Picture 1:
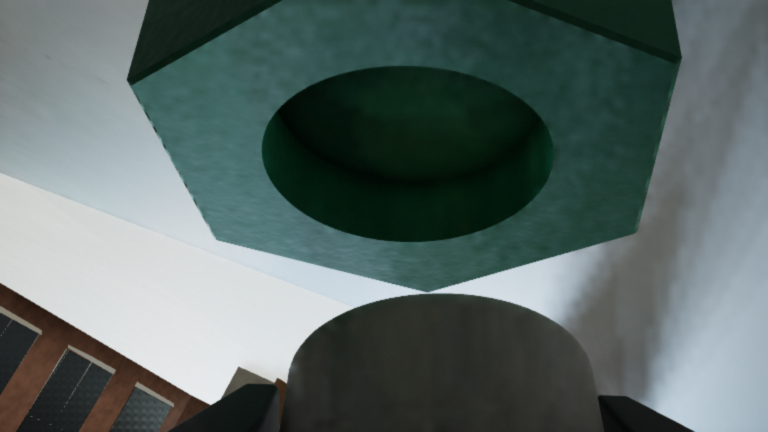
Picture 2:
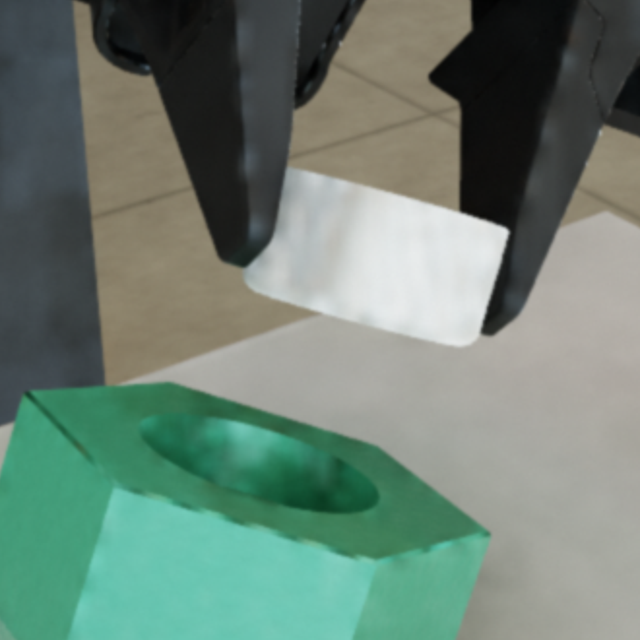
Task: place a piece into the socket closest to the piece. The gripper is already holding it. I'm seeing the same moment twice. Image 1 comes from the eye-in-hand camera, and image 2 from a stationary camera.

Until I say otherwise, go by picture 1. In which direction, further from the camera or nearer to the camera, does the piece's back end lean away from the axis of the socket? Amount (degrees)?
8.8° nearer
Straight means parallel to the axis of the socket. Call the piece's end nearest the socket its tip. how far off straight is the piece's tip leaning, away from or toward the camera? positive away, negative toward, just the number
+8.8°
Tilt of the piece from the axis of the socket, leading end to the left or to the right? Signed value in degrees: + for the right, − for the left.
-1.1
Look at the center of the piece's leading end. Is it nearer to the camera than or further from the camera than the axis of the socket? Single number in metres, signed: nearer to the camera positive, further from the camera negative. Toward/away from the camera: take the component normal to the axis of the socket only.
-0.006
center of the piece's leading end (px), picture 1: [439, 372]
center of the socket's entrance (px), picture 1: [407, 167]
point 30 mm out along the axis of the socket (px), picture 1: [398, 371]
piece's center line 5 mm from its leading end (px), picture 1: [440, 408]
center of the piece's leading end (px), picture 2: [359, 319]
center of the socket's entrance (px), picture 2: [262, 462]
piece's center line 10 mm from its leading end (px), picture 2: [376, 256]
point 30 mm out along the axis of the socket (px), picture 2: [319, 284]
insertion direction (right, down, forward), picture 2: [-0.32, 0.93, 0.19]
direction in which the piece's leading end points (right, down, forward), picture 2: [-0.26, 0.96, 0.05]
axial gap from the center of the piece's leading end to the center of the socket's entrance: 0.027 m
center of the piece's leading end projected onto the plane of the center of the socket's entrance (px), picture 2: [306, 481]
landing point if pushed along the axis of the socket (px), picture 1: [443, 193]
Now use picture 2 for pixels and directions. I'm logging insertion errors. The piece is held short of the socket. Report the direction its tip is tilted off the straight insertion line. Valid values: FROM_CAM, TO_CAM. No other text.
TO_CAM
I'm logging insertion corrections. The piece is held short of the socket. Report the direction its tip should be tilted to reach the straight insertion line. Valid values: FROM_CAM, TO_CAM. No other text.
FROM_CAM
